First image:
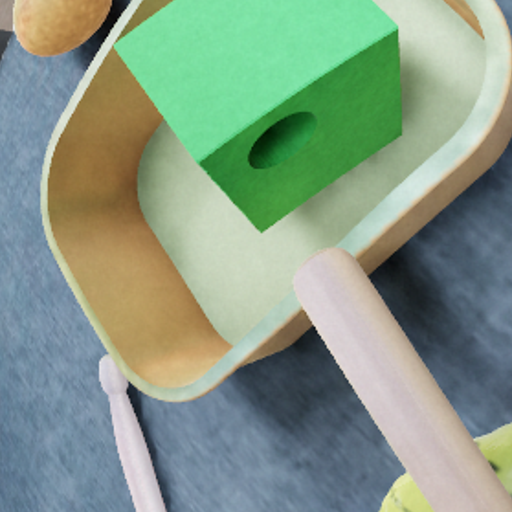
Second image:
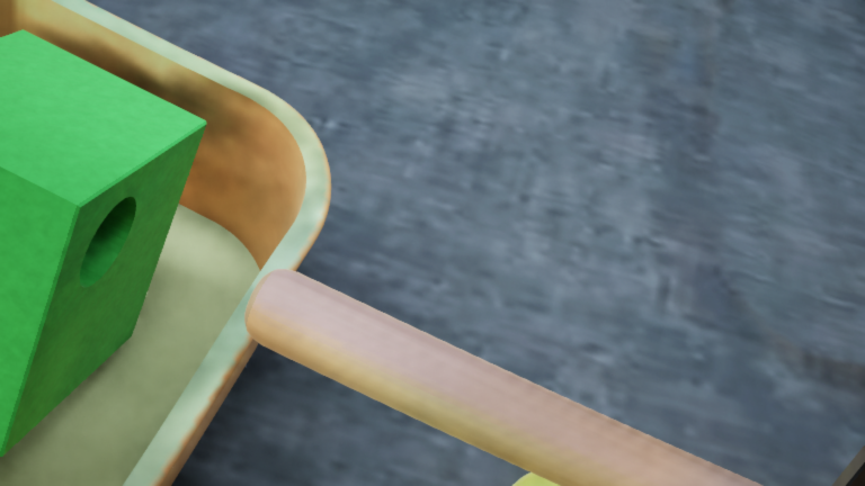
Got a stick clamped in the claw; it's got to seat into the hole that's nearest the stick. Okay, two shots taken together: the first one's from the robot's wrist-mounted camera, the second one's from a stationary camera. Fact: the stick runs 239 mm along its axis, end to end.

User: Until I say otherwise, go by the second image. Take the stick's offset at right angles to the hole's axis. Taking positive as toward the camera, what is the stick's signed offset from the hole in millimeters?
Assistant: +16.0 mm
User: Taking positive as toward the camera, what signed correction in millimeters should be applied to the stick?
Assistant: -16.0 mm
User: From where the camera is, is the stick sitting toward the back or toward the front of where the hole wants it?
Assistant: front
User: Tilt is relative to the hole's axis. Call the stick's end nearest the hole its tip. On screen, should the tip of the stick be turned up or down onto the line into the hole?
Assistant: up
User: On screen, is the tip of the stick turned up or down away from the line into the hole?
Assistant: down
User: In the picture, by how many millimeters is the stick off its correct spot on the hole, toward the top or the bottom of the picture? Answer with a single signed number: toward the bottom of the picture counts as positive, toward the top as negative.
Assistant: -3.3 mm
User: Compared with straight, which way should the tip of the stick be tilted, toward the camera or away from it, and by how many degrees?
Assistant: Toward the camera, 3.4°
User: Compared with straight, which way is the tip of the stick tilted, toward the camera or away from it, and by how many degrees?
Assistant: Away from the camera, 3.4°
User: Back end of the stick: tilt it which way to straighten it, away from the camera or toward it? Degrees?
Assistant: Away from the camera, 3.4°
